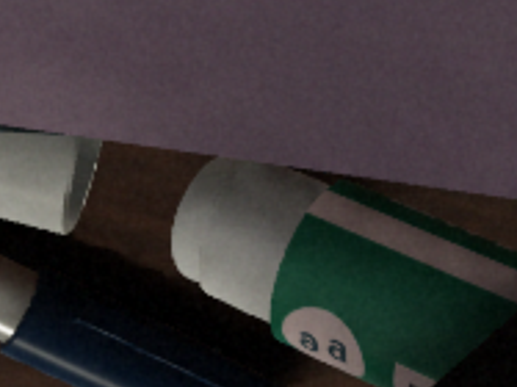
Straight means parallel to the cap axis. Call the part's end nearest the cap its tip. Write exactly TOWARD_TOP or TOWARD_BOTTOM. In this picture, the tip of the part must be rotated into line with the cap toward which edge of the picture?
TOWARD_BOTTOM

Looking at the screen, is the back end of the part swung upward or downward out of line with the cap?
downward

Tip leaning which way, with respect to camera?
Away from the camera.

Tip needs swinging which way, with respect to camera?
Toward the camera.

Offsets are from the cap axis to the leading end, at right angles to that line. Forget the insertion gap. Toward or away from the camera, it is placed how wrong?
Too far away from the camera

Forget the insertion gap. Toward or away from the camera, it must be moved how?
Toward the camera

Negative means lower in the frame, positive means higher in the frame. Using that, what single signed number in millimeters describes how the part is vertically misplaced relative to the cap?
-4 mm
